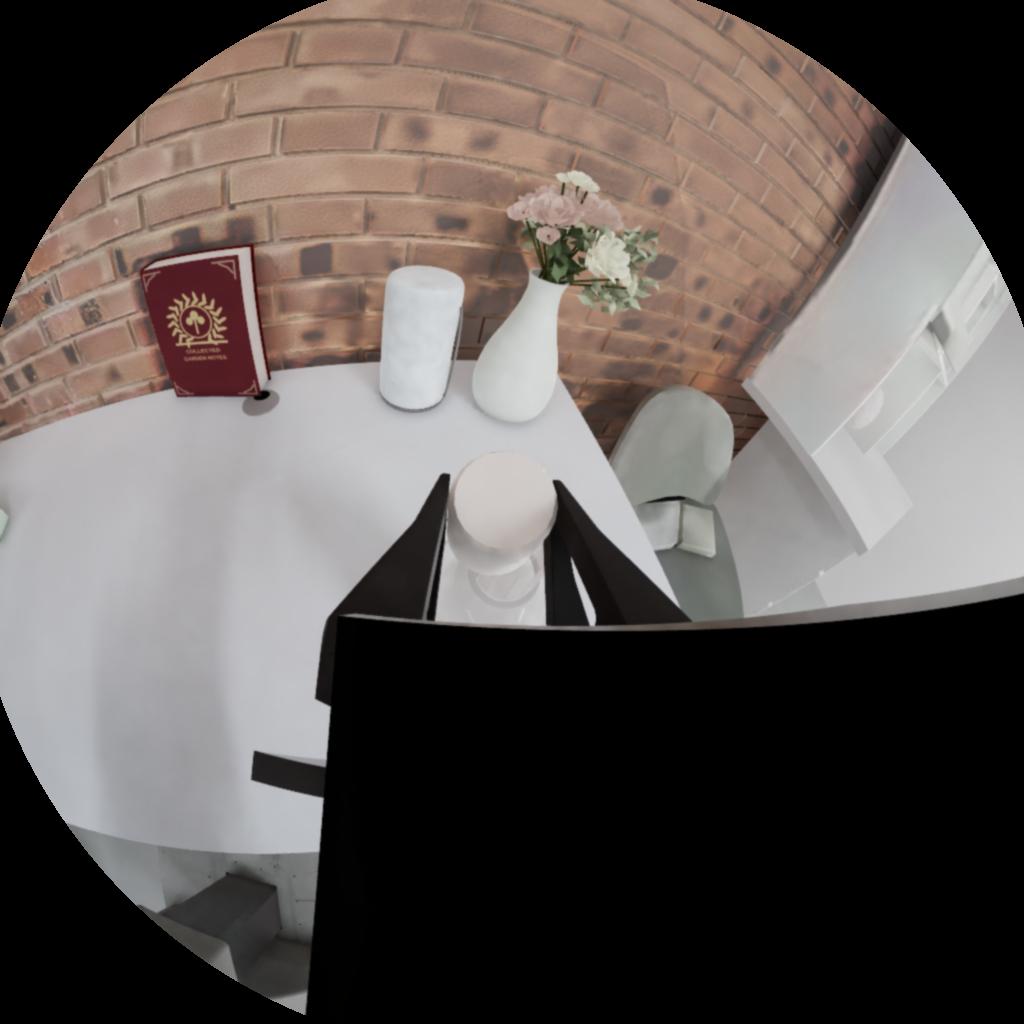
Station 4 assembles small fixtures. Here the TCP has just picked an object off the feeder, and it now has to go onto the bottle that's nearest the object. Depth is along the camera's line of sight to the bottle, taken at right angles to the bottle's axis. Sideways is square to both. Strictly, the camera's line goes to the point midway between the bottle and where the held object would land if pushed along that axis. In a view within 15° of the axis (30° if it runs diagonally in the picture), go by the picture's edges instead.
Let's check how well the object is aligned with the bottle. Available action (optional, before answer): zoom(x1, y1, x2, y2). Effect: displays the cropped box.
zoom(370, 450, 580, 660)
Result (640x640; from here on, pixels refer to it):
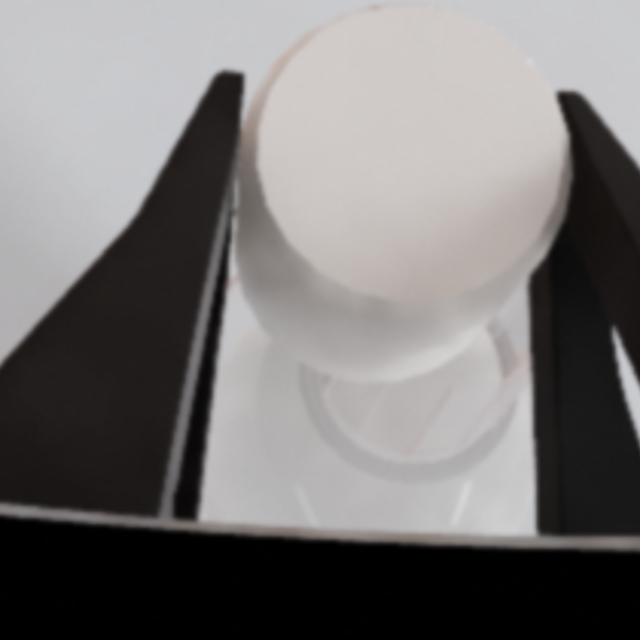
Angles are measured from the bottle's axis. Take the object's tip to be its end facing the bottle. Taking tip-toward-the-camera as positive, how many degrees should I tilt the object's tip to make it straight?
14 degrees
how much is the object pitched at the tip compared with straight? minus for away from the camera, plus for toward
-14°
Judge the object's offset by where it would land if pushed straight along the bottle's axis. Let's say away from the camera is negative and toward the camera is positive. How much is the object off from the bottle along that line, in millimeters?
+9 mm
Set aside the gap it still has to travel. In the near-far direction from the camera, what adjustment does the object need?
Move it farther from the camera.
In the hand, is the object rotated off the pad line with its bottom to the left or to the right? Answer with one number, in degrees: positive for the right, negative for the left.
0
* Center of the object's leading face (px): (376, 237)
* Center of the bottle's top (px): (457, 290)
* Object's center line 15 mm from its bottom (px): (393, 196)
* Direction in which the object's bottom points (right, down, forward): [-0.17, 0.35, 0.92]
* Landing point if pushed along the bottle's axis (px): (351, 298)
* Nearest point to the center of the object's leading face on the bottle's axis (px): (490, 231)
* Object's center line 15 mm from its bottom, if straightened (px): (404, 170)
